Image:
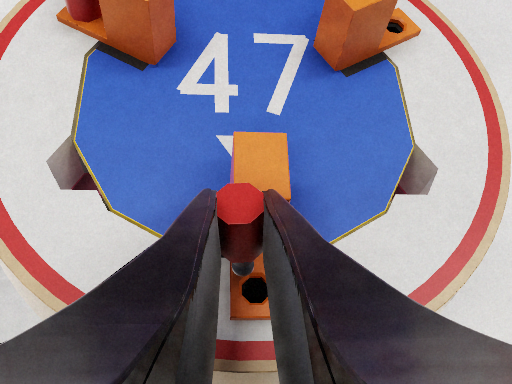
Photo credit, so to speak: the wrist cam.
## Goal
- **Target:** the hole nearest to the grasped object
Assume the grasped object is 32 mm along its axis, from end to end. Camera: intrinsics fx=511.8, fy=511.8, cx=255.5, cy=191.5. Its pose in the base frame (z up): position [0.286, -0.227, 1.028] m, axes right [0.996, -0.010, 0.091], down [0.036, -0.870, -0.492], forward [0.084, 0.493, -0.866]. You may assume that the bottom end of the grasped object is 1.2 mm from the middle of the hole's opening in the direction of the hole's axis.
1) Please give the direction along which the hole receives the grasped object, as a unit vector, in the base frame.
[0.00, 0.00, -1.00]
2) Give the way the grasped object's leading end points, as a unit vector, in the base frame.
[0.10, -0.17, -0.98]
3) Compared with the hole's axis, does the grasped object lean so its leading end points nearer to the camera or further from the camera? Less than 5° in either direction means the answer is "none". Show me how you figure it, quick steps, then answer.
Leading end at [243, 273]
30 mm back along its center line: [238, 206]
If it were straight, that would be at [252, 225]
The difference has a component of 16.6 px further from the camera
At about 3.94 px/mm, that's 16.6 / 3.94 = 4.2 mm
Its back end leans asin(4.2 / 30) = 8° that way, so its leading end points nearer to the camera
Answer: nearer
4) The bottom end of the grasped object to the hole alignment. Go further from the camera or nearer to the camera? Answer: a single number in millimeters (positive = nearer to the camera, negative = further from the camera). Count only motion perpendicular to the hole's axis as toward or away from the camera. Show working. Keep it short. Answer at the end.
Leading end at [243, 273], hole at [255, 288]
Gap along the axis ≈ 1.2 mm
Pushed straight in, it lands at [243, 274]
Its miss has a component of 10.6 px further from the camera
Scale that way ≈ 3.47 px/mm
Offset = 10.6 / 3.47 = 3.1 mm
Answer: 3.1
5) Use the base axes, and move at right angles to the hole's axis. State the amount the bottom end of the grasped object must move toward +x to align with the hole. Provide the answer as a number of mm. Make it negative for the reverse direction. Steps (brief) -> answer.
Move to the right ≈ 4.2 mm, along [0.98, -0.22, 0.00]
Move further from the camera ≈ -3.0 mm, along [0.22, 0.98, 0.00]
x: 4.2 × 0.98 + -3.0 × 0.22 = 3.5 mm
Answer: 3.5
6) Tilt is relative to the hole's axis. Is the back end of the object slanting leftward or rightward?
It slants leftward.
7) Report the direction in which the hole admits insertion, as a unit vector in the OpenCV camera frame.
[-0.09, 0.49, 0.87]
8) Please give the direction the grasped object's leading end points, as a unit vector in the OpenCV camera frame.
[0.02, 0.63, 0.77]
